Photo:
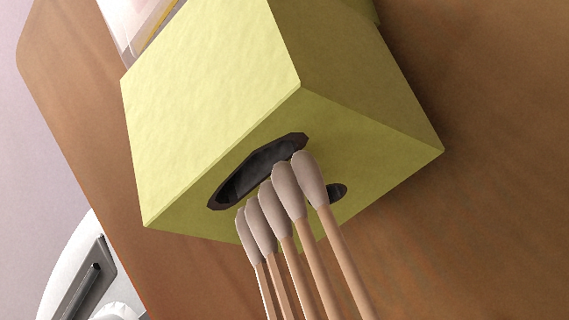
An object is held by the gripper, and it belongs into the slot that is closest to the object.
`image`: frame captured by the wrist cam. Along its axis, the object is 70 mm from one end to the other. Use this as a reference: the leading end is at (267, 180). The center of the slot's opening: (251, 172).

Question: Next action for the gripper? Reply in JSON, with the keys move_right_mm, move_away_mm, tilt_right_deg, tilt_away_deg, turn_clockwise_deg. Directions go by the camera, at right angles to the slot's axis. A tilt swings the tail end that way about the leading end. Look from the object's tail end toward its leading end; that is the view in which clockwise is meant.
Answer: {"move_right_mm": -2.4, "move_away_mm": 0.3, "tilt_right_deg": -1, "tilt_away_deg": 12, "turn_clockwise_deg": 0}

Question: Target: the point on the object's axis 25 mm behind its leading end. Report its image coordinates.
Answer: (306, 295)

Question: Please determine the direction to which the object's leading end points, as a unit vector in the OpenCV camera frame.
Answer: [-0.21, -0.62, 0.75]

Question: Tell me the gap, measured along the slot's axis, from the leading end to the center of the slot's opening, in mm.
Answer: 2.8 mm

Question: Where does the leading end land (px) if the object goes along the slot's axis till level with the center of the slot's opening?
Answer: (263, 168)

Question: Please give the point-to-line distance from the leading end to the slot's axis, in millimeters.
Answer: 2.4 mm
